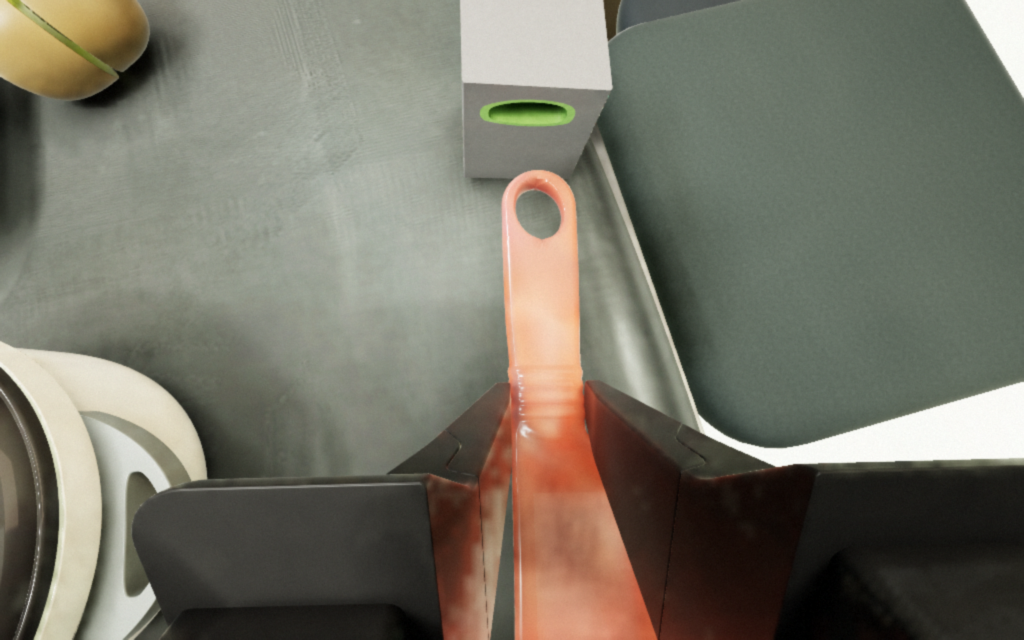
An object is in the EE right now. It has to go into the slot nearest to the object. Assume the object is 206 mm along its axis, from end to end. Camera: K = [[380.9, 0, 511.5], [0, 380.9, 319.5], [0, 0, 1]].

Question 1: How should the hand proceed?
Tilt the object's back end 2.1° away from the camera, pivoting on its leading end. Move the object 1.8 mm left and 3.8 mm towards the camera. Then guide it straight in.

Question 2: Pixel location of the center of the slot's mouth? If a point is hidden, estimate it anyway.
(528,113)

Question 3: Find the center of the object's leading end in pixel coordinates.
(537,174)

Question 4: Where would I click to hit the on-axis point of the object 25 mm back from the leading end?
(542,244)

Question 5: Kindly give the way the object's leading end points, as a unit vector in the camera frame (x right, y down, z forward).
[-0.05, -0.97, 0.22]

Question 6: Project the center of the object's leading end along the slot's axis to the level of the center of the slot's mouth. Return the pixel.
(533,120)
